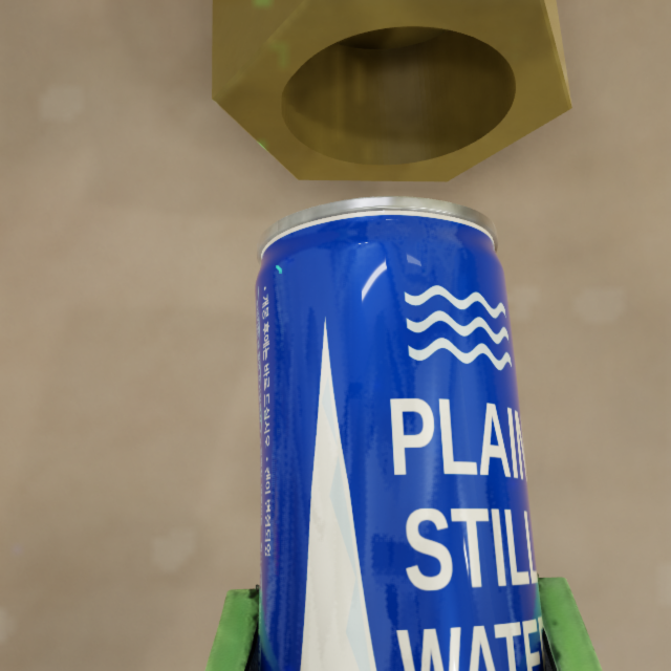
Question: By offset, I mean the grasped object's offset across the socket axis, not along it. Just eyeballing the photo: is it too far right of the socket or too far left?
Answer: It's too far left.

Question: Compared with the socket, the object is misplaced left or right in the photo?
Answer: Left

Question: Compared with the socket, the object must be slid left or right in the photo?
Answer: Right

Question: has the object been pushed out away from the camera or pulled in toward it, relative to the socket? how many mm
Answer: pulled in toward the camera, 3.8 mm

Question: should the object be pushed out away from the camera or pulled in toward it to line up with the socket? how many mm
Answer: pushed out away from the camera, 3.8 mm

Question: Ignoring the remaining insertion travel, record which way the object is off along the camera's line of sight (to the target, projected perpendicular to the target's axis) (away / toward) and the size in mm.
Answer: Toward, 3.8 mm
